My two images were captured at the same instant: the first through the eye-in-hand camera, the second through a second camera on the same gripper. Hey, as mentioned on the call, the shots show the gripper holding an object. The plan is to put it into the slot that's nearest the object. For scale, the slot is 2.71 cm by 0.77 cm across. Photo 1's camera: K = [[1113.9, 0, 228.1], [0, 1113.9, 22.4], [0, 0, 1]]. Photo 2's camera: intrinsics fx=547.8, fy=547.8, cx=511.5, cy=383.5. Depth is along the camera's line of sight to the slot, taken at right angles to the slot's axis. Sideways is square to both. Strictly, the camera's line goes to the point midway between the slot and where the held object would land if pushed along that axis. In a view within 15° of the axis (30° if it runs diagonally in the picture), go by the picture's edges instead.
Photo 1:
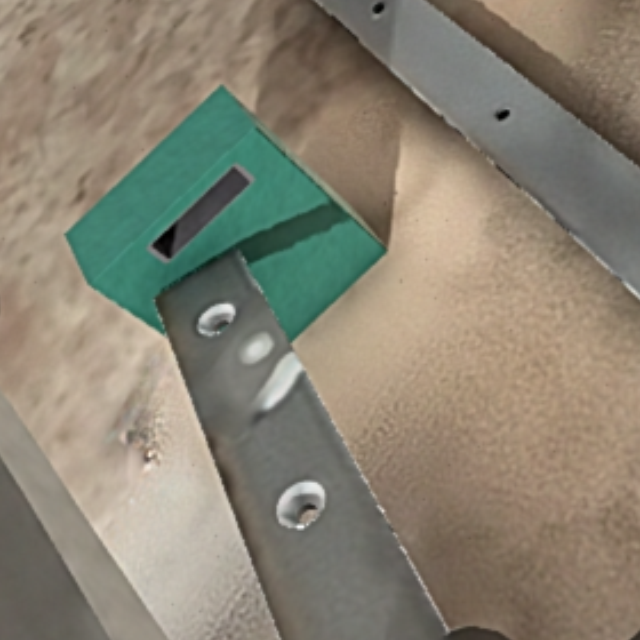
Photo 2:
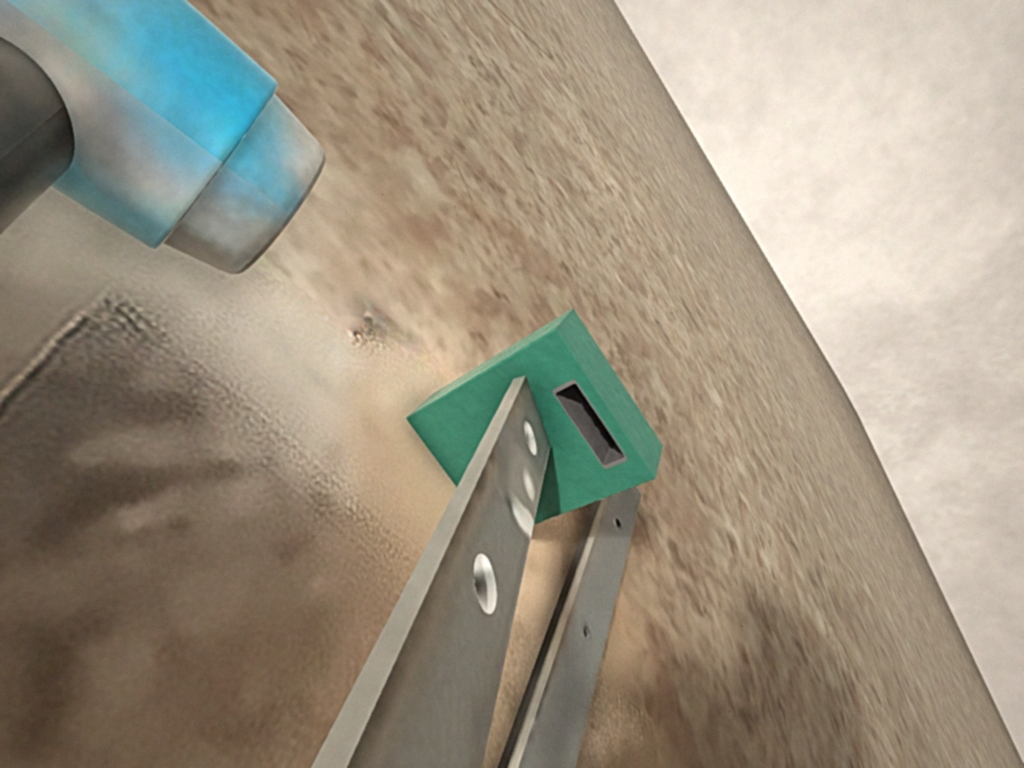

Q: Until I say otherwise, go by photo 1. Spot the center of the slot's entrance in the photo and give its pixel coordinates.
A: (201, 213)
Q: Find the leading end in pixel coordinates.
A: (198, 278)
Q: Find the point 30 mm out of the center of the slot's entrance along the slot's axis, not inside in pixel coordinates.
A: (254, 294)
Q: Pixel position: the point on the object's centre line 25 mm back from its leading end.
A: (224, 335)
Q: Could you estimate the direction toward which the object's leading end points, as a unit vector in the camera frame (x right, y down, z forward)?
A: [-0.26, -0.29, 0.92]
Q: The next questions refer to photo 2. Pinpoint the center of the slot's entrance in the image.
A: (589, 425)
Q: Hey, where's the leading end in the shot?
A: (532, 412)
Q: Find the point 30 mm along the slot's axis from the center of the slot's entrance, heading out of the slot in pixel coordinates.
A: (563, 481)
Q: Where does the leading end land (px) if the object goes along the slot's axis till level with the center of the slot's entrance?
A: (535, 408)
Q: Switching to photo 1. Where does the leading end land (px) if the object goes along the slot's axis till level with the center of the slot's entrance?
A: (194, 271)
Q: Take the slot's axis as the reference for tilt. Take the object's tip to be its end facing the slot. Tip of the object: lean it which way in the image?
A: Left
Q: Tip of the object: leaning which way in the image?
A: Right
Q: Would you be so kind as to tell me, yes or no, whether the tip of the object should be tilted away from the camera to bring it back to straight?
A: No
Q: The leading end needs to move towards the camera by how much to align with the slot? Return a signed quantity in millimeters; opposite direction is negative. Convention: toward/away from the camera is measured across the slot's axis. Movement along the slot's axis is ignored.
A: +15.0
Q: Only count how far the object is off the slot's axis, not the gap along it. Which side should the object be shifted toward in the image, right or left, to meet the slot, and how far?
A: Right, 8.7 mm
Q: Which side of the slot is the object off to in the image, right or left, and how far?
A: Left, 8.7 mm
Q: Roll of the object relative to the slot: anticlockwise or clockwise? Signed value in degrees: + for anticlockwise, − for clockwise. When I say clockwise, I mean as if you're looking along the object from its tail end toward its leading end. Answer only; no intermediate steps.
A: -15
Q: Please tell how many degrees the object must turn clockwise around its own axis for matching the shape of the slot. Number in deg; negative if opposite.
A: -15
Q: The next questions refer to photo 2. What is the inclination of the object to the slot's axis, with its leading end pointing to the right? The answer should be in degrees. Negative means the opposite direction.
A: -7
